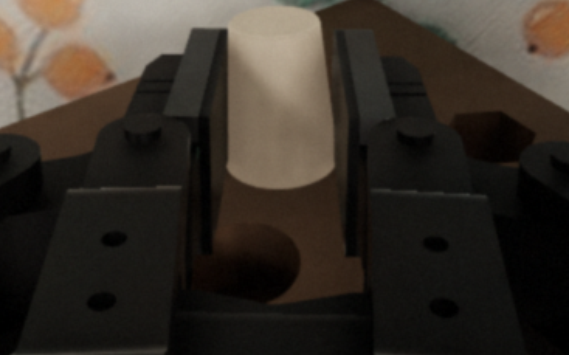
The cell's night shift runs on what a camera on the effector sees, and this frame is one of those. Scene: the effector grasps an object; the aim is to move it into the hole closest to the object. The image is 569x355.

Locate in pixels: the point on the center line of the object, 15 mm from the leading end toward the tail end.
(277, 83)
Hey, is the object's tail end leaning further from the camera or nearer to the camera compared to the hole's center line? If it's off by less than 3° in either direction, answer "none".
Further
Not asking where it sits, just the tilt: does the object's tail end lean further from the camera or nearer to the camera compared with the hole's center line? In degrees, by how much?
8.9° further
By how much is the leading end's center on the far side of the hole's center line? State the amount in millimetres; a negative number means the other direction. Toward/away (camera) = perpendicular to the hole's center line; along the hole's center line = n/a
-2.9
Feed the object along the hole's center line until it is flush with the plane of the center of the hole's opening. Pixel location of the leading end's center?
(287, 270)
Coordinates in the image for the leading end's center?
(281, 160)
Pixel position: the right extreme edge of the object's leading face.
(337, 156)
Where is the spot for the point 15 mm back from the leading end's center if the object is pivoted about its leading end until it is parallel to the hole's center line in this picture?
(277, 90)
